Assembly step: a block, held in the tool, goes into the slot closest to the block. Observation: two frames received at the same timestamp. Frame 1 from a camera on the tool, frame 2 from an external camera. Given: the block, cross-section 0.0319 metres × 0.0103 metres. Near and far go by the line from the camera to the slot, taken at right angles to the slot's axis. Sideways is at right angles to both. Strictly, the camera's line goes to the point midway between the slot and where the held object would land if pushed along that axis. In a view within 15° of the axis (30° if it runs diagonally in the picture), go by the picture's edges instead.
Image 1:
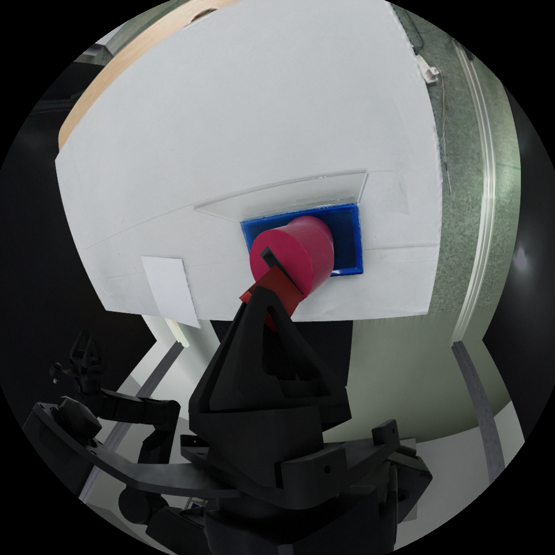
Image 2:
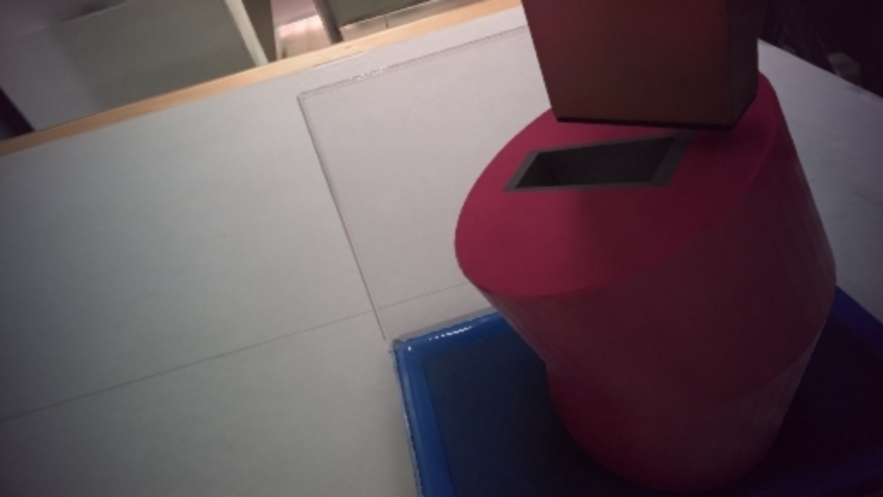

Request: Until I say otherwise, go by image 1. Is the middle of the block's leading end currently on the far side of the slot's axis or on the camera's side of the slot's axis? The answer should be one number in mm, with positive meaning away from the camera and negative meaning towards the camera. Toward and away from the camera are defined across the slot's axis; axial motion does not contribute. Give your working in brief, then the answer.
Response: Image 1: leading end at [286, 282], slot at [277, 269]
Image 2: leading end at [646, 110], slot at [586, 164]
Let g be the gap along the axis, d the offset away from image 1's camera, and s the offset downward in image 1
s ≈ 12.7 mm
In image 1 it looks -1.4 mm out along the axis: 0.68 g + 0.73 d - 0.04 s = -1.4
In image 2 it looks 2.3 mm out along the axis: 0.85 g - 0.29 d - 0.43 s = 2.3
Solving: g = 6.6 mm, d = -7.4 mm
=> -7.4
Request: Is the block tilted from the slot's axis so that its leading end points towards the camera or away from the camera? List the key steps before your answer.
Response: Leading end at [286, 282]
10 mm back along its center line: [281, 288]
If it were straight, that would be at [278, 287]
The difference has a component of 1.8 px towards the camera
At about 0.96 px/mm, that's 1.8 / 0.96 = 1.9 mm
Its tail end leans asin(1.9 / 10) = 11° that way, so its leading end points away from the camera
=> away
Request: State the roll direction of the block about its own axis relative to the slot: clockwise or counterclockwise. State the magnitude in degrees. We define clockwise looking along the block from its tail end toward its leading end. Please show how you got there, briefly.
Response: Across its leading end, its midline runs from [272, 267] to [299, 297]
Matched to the slot, that would run from [271, 267] to [300, 297]
So it's rolled about 1° clockwise
=> clockwise, 1 degree
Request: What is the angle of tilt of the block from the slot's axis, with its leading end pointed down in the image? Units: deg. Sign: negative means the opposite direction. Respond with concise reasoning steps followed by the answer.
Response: Leading end at [286, 282]
10 mm back along its center line: [281, 288]
If it were straight, that would be at [278, 287]
The difference has a component of 2.4 px down in the image
At about 1.36 px/mm, that's 2.4 / 1.36 = 1.8 mm
Its tail end leans asin(1.8 / 10) = 10° that way, so its leading end points up in the image
=> -10
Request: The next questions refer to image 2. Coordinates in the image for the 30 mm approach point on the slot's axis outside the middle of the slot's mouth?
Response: [505, 38]
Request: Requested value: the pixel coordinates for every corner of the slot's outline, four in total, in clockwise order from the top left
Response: [538, 152], [676, 136], [650, 181], [514, 188]
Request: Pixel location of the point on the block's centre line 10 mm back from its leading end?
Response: [638, 57]
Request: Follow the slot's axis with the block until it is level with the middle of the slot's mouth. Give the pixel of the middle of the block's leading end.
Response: [661, 139]
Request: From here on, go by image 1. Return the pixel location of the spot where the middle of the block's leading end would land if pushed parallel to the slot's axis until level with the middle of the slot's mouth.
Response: [291, 279]
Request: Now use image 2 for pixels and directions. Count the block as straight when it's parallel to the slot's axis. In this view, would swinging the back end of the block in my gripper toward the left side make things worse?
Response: No
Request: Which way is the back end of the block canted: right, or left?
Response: It's canted right.
